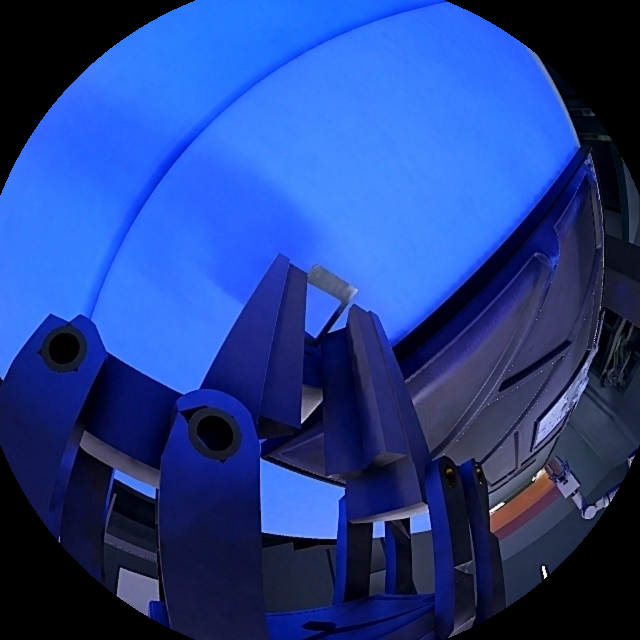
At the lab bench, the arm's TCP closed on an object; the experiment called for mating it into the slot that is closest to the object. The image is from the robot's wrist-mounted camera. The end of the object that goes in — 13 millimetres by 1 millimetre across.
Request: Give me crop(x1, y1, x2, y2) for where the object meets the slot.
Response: crop(250, 250, 360, 360)
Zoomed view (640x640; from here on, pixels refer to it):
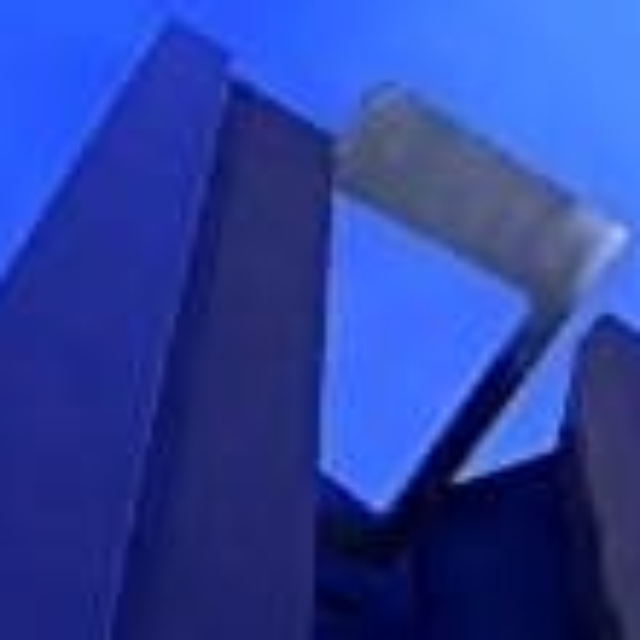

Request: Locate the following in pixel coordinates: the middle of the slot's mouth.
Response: (262, 566)

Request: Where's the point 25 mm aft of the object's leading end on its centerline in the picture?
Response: (526, 239)

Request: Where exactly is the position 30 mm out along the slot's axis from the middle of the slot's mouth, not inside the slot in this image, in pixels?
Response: (520, 192)

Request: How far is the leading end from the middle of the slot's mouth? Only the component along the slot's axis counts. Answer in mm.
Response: 2.3 mm

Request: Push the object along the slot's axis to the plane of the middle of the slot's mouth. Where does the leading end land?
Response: (295, 569)

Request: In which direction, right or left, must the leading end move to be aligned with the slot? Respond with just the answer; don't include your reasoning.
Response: left

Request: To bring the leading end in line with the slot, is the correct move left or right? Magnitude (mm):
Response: left, 2.0 mm

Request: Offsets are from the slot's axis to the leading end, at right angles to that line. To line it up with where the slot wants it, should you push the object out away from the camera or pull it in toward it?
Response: Pull in

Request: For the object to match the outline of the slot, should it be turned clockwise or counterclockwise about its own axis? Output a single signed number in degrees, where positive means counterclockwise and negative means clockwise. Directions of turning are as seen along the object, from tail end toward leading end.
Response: -17.7

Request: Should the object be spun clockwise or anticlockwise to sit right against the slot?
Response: clockwise

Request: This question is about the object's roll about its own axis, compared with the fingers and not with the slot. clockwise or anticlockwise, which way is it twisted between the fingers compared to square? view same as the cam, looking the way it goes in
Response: anticlockwise
